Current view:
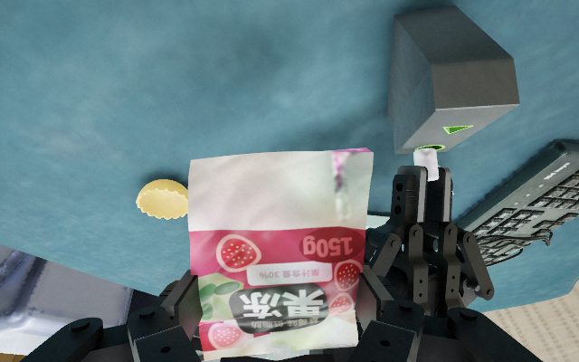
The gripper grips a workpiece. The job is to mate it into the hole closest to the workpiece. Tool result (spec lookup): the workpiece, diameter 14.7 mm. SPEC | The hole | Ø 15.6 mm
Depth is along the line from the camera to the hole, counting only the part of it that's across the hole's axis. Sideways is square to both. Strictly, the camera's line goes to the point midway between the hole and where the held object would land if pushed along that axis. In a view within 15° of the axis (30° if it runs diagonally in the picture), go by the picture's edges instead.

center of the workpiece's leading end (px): [424, 150]
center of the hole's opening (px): [429, 148]
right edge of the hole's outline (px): [442, 147]
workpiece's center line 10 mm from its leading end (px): [425, 164]
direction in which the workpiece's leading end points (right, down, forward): [-0.02, -0.98, 0.18]
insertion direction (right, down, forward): [-0.02, -0.99, 0.15]
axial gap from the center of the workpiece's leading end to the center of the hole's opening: 1.3 mm
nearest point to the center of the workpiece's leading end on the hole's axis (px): [429, 150]
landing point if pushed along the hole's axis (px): [424, 148]
